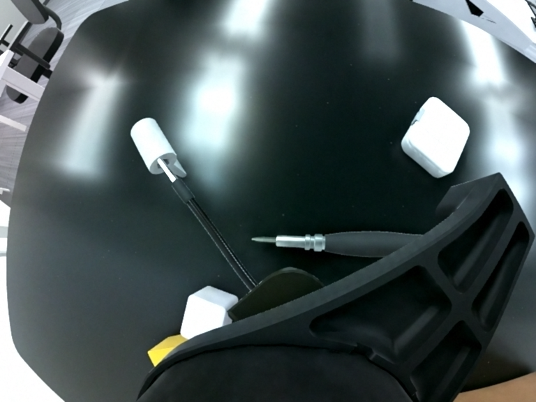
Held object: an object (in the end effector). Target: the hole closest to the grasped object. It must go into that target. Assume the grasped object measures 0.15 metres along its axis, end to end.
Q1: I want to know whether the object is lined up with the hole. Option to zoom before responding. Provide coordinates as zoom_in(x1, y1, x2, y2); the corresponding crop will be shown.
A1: zoom_in(110, 130, 210, 230)
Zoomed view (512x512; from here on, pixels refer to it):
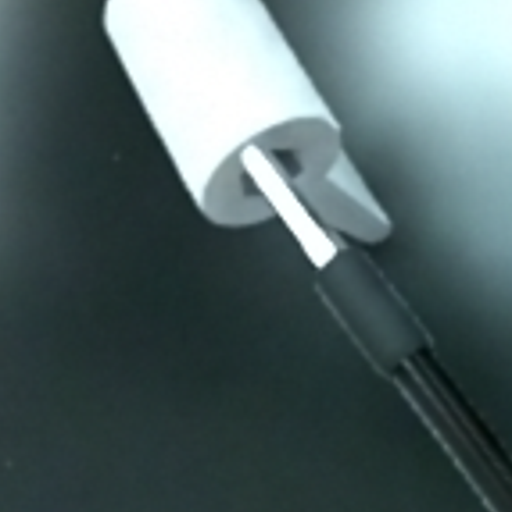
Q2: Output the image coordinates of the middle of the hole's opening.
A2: [272, 172]
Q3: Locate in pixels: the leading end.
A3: [251, 152]
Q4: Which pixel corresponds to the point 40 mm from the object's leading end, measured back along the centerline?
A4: [429, 393]
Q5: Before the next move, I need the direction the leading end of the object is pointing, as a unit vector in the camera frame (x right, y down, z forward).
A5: [-0.66, -0.73, 0.19]
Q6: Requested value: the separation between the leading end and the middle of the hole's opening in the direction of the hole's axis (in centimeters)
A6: 0.05 cm
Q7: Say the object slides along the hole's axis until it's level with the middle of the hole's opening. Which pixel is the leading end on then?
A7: [249, 149]
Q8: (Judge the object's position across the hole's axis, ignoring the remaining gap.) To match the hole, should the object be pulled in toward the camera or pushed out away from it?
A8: Pushed out
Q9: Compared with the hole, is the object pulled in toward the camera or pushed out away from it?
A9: Pulled in
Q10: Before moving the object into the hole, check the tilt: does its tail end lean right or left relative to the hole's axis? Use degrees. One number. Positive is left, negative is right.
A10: -4
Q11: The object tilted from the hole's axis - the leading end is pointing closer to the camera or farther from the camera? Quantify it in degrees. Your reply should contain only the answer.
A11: Farther, 2 degrees
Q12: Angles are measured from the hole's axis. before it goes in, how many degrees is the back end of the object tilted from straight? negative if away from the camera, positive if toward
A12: +2°
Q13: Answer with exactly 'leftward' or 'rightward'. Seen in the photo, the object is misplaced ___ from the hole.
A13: leftward
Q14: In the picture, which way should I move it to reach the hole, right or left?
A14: right
